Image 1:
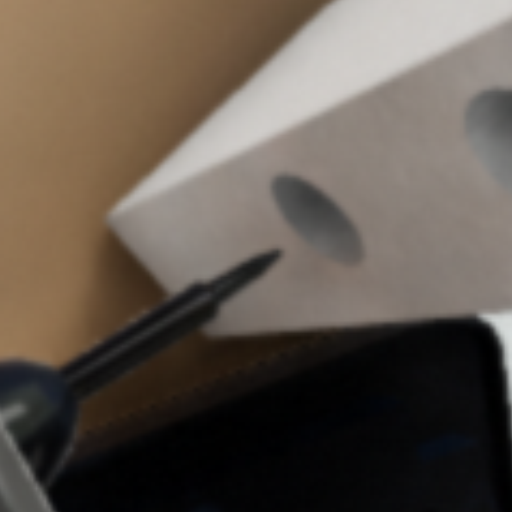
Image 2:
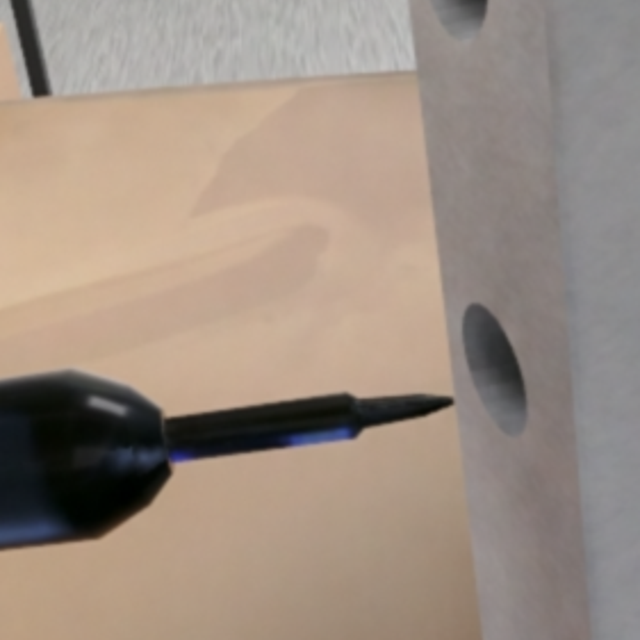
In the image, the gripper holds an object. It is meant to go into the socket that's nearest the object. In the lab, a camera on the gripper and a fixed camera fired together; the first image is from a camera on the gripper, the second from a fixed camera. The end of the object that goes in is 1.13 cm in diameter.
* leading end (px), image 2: (453, 400)
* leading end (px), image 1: (280, 251)
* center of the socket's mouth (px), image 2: (493, 369)

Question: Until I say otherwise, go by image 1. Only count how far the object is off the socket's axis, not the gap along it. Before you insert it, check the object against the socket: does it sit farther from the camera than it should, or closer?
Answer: Farther

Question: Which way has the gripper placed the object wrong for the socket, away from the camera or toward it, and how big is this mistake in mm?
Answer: Away from the camera, 2.4 mm.
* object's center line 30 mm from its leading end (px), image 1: (58, 392)
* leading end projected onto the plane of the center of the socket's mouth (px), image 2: (496, 391)
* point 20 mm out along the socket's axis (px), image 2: (296, 413)
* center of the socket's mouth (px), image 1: (316, 220)

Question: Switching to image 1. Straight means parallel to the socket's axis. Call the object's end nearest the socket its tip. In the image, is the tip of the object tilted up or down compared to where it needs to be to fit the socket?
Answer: down
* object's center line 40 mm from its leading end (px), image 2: (70, 454)

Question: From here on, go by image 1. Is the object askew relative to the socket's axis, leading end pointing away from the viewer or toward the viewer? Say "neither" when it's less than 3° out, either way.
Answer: neither

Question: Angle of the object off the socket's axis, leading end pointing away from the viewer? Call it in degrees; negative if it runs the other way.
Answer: +1
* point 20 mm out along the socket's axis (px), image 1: (184, 343)
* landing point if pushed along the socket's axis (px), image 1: (309, 224)

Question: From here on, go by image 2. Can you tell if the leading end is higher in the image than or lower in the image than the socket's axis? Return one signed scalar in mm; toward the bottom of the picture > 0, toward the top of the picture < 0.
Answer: +2.1
